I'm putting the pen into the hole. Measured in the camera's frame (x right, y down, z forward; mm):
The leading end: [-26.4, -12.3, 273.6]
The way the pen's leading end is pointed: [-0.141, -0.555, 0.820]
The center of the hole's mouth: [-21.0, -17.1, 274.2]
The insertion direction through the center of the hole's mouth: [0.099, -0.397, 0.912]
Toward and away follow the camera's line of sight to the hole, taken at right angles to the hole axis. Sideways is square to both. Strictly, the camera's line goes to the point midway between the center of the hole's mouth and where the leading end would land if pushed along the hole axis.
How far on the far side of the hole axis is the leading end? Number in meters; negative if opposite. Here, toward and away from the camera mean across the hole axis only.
0.0060
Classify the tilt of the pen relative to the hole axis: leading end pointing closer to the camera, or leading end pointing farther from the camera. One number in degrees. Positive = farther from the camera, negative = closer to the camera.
-3
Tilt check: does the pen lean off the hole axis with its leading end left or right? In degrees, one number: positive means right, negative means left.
-17
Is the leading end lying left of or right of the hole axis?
Left
